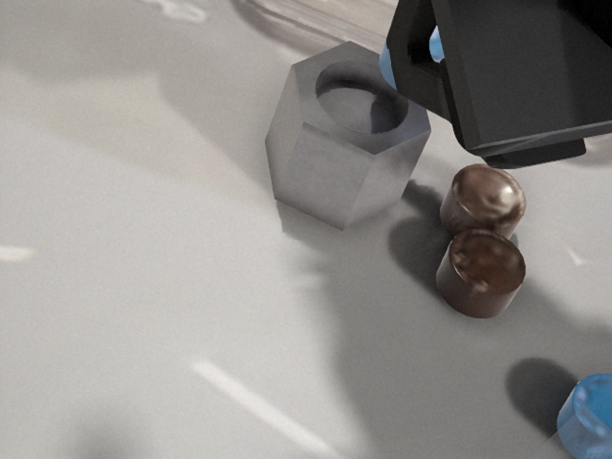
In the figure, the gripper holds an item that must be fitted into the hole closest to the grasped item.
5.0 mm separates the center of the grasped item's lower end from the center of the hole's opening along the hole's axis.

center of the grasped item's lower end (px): (416, 72)
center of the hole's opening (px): (362, 96)
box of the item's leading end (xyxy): [378, 42, 454, 102]
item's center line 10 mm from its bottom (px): (428, 43)
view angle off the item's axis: 46.6°
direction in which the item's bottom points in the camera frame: [-0.23, 0.61, 0.76]
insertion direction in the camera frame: [-0.25, 0.60, 0.76]
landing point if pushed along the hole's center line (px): (410, 85)

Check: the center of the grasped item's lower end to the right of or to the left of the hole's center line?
right

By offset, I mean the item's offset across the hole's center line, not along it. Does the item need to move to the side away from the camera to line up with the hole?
No
